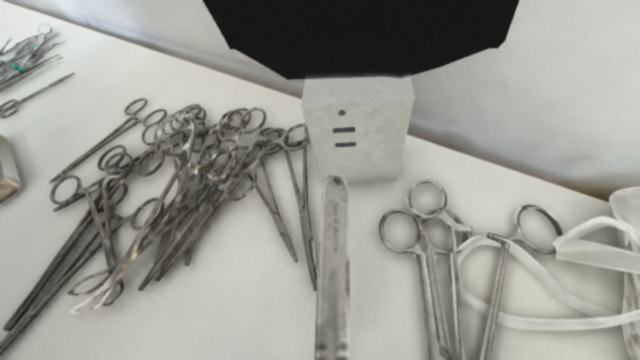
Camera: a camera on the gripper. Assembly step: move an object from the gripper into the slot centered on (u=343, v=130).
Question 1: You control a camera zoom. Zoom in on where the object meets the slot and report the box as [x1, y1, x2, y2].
[250, 80, 430, 260]
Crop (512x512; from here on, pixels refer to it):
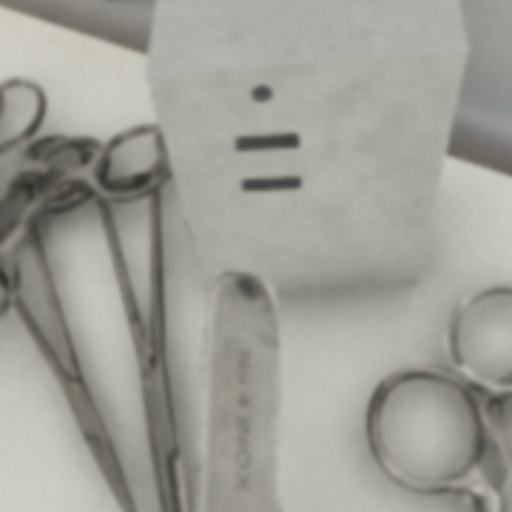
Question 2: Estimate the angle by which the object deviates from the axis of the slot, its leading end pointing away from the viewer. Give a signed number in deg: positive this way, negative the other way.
4.4
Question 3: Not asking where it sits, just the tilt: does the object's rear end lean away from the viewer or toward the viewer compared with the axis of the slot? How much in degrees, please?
Toward, 4.4°
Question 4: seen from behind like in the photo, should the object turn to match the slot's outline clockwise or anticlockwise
anticlockwise
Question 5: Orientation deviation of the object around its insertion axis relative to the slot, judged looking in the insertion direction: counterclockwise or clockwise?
clockwise
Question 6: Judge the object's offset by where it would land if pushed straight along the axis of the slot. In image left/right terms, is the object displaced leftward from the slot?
Yes
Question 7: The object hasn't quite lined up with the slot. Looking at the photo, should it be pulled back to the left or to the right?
It should be pulled back to the right.
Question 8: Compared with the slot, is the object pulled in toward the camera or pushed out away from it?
Pulled in
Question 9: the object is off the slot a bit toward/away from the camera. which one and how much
toward, 3 mm
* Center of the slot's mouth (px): x=266, y=142
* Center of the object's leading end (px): x=242, y=276
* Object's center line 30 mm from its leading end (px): x=239, y=439
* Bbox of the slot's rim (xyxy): [233, 133, 299, 151]
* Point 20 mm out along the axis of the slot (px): x=265, y=221
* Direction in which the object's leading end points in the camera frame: [0.05, -0.80, 0.60]
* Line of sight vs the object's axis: 52.7°
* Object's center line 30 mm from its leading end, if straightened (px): x=236, y=445
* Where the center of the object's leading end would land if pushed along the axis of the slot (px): x=248, y=133
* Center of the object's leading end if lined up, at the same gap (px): x=264, y=285
